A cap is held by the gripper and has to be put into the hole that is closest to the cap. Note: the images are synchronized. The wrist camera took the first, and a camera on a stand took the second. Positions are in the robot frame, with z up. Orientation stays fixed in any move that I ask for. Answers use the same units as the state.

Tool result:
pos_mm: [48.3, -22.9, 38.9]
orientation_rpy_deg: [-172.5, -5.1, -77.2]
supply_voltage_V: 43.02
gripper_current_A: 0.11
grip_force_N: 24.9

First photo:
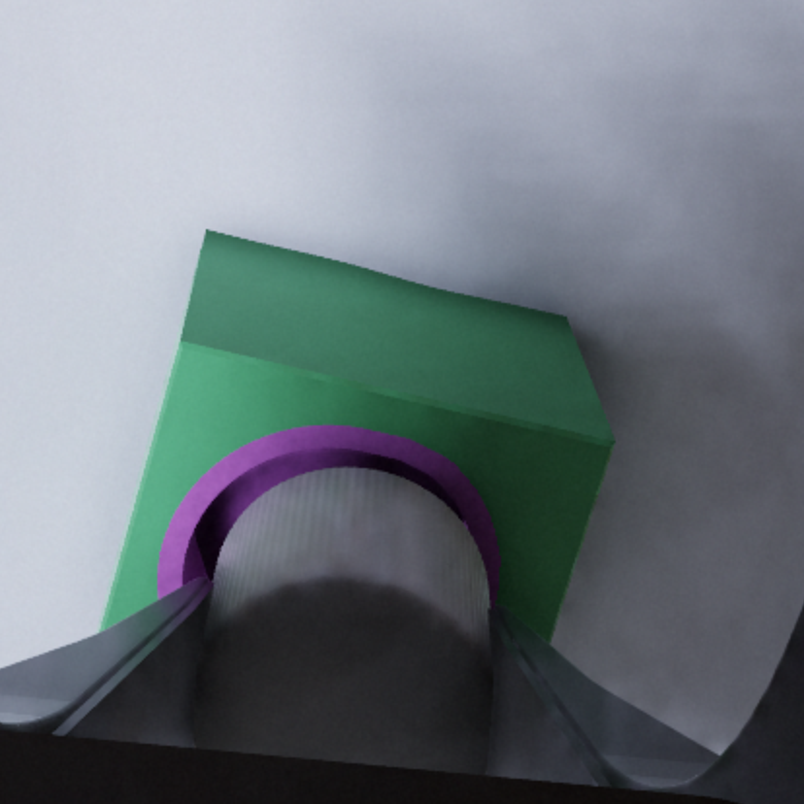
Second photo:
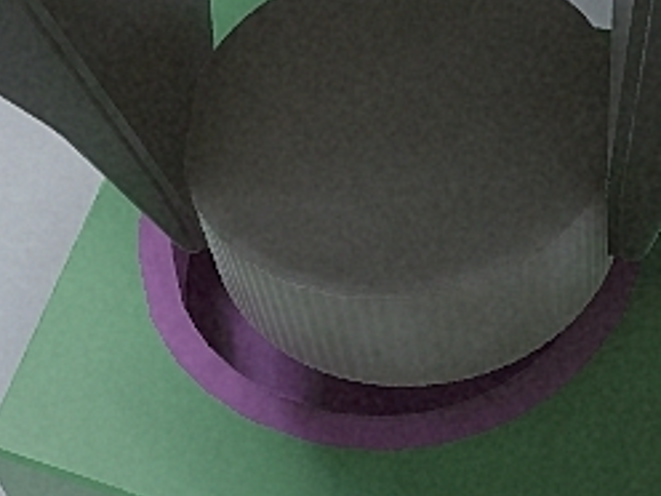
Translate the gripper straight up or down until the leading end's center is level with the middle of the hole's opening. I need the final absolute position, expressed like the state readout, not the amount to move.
[48.3, -22.9, 37.2]
